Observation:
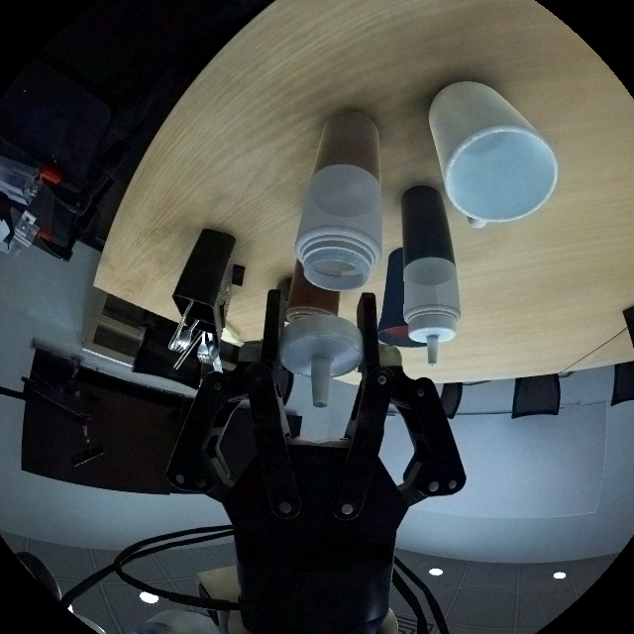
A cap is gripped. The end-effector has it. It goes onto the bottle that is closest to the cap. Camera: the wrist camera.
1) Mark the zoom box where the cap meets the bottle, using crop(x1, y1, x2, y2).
crop(210, 240, 430, 460)
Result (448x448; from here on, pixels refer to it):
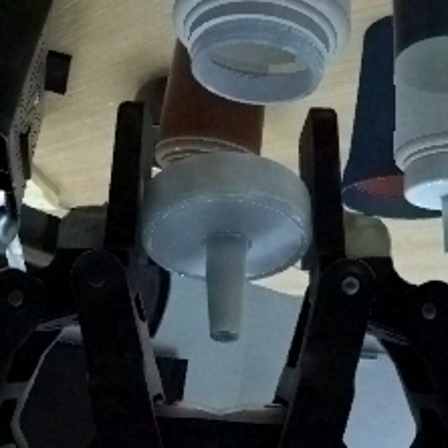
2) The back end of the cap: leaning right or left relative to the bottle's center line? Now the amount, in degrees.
6° right
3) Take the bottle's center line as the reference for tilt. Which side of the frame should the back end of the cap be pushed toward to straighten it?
Left
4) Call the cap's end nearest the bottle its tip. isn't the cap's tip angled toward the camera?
no
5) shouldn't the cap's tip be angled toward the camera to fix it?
yes
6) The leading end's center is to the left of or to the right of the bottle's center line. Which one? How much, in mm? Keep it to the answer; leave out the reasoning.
3.2 mm left
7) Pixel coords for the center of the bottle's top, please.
(255, 75)
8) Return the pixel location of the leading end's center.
(226, 206)
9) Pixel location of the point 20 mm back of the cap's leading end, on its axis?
(225, 280)
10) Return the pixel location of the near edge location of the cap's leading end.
(228, 150)
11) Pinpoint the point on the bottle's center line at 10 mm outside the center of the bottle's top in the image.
(251, 109)
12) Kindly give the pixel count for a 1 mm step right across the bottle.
3.9
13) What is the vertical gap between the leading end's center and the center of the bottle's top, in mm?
35.1
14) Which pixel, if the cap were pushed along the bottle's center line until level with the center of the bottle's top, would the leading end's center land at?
(242, 78)
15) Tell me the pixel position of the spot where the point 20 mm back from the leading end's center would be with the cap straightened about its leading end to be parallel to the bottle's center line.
(215, 289)
